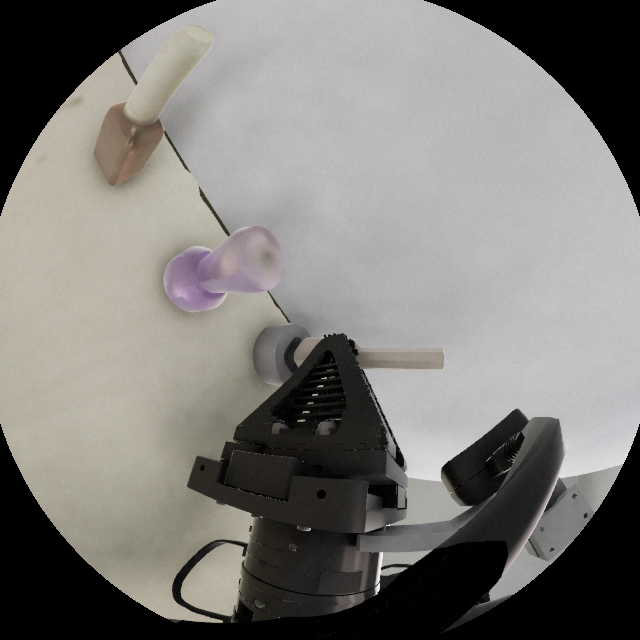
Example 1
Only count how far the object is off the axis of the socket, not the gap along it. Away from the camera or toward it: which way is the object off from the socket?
away
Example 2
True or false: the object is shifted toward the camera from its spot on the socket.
False
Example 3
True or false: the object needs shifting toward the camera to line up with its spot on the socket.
True
